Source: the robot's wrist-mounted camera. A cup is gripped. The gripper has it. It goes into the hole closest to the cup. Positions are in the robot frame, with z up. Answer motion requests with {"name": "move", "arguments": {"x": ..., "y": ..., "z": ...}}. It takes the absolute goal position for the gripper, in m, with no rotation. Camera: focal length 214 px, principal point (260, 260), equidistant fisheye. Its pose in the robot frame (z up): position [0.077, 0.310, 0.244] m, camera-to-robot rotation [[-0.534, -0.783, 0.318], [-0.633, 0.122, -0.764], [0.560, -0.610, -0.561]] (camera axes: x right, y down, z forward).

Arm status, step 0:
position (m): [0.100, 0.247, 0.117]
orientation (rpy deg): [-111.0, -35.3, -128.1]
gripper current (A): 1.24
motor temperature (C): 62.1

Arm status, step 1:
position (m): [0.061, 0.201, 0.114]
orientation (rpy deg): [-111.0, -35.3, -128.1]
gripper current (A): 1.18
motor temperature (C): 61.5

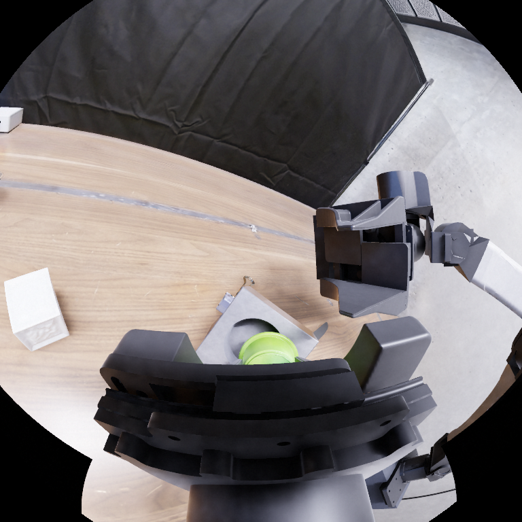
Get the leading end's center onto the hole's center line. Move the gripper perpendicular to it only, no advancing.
{"name": "move", "arguments": {"x": 0.076, "y": 0.207, "z": 0.111}}
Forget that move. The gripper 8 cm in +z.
{"name": "move", "arguments": {"x": 0.061, "y": 0.201, "z": 0.194}}
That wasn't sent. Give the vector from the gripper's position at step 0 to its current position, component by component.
[-0.039, -0.046, -0.003]
